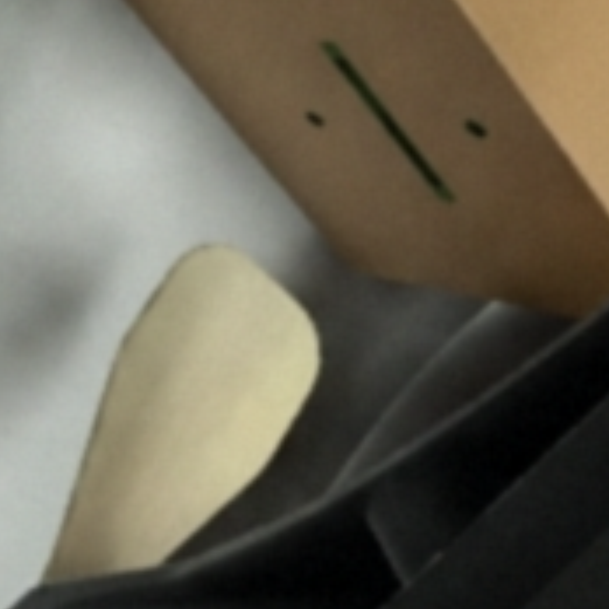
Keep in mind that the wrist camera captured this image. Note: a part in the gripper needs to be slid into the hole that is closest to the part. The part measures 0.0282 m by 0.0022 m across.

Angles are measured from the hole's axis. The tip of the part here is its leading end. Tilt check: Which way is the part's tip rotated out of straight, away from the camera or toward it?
The tip is rotated 6° away from the camera.
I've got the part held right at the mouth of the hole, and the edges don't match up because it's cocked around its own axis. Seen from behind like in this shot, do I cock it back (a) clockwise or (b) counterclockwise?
a
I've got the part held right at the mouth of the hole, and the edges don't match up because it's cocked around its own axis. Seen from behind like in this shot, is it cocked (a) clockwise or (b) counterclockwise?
b
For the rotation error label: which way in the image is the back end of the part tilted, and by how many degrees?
Right, 4°
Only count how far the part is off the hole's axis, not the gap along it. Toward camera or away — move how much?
2.6 mm toward the camera.
